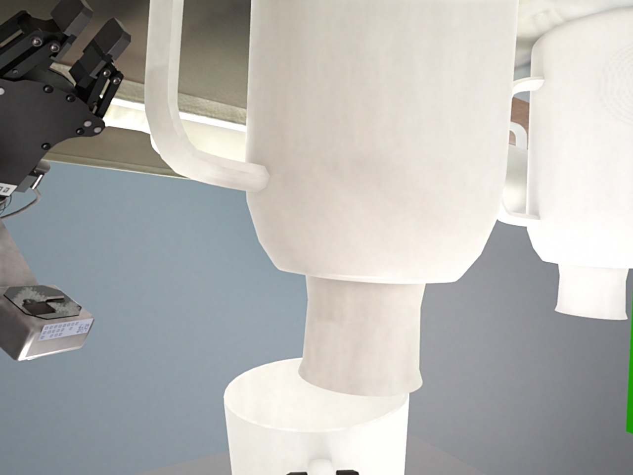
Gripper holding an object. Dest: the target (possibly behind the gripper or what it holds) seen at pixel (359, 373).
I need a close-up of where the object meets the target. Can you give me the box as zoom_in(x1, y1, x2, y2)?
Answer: zoom_in(100, 115, 460, 475)
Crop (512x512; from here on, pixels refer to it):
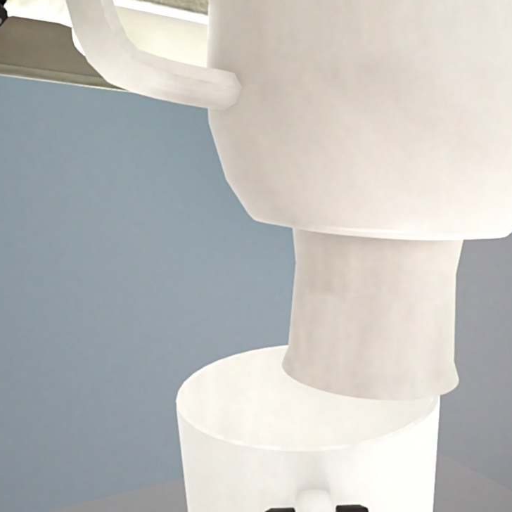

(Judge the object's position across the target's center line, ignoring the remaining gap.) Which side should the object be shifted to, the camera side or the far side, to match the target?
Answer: The far side, 2.1 mm.

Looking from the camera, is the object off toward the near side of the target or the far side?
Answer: Near side

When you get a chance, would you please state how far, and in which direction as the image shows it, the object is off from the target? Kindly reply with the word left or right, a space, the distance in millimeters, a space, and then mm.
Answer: left 21.1 mm

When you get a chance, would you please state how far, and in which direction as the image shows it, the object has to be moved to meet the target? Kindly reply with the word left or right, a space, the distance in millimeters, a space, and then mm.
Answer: right 21.1 mm

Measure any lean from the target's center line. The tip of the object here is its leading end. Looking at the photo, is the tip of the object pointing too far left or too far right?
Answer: It's pointing too far left.

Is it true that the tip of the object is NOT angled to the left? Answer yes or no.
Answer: no

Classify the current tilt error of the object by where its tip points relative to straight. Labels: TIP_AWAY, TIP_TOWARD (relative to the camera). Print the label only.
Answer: TIP_TOWARD

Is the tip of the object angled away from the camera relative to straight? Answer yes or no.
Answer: no

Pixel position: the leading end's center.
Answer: (308, 386)

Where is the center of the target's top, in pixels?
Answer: (368, 368)

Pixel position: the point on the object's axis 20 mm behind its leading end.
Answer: (309, 441)

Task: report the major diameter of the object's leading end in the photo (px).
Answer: 263

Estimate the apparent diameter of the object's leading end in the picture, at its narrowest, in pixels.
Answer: 106

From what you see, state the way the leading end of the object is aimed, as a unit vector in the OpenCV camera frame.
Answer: [-0.02, -1.00, -0.05]

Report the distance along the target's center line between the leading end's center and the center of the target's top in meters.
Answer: 0.0074 m

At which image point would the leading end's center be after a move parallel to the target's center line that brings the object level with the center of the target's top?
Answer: (309, 365)

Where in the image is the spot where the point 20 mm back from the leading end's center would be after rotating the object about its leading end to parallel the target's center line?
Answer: (304, 443)
